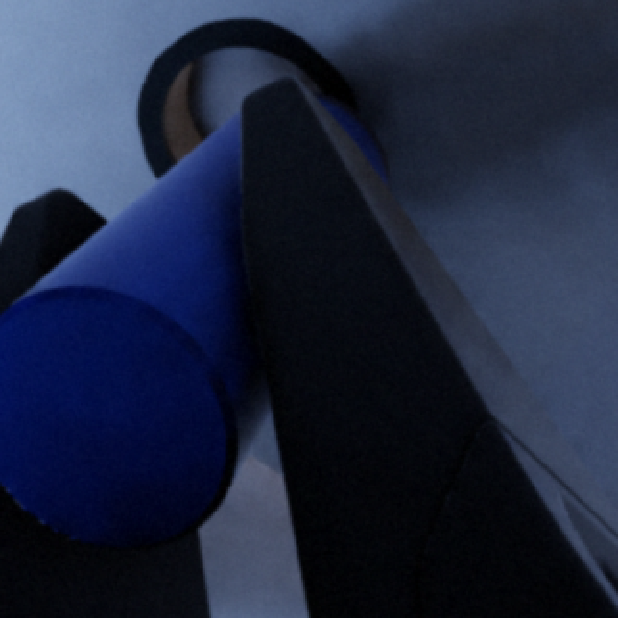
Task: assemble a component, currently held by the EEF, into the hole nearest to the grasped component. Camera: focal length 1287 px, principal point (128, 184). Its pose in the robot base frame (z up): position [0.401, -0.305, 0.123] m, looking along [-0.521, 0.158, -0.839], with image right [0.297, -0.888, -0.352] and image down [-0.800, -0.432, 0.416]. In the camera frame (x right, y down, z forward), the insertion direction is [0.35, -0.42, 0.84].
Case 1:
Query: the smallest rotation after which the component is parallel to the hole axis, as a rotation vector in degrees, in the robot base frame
[3, -8, 0]

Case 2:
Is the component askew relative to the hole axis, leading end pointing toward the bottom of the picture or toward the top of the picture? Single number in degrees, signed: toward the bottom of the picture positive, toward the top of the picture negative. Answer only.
+8.3

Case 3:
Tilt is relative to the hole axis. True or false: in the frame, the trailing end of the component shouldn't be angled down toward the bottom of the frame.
False

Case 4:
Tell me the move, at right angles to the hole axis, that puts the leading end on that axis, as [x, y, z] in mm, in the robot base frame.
[-0.8, 6.4, 0.0]

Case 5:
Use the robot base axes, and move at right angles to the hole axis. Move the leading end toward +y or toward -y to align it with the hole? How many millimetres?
+y, 6 mm

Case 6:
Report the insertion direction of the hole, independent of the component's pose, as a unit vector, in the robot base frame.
[0.00, 0.00, -1.00]

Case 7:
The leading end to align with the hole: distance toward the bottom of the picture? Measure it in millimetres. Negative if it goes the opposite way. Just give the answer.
-1

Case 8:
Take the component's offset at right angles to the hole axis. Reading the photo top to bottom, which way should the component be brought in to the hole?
Toward the top

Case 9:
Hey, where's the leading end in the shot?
(300, 176)

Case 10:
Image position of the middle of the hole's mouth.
(247, 133)

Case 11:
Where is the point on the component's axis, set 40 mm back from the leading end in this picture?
(151, 352)

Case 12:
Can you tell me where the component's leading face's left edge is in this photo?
(215, 162)

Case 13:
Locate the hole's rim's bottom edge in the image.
(243, 214)

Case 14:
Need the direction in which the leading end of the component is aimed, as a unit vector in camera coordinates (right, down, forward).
[0.35, -0.28, 0.89]

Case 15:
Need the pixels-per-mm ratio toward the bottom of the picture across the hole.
9.7

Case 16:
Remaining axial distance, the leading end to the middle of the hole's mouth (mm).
4 mm

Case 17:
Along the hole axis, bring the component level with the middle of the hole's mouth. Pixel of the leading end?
(312, 156)

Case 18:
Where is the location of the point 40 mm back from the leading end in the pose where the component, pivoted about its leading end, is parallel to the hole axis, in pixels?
(151, 432)
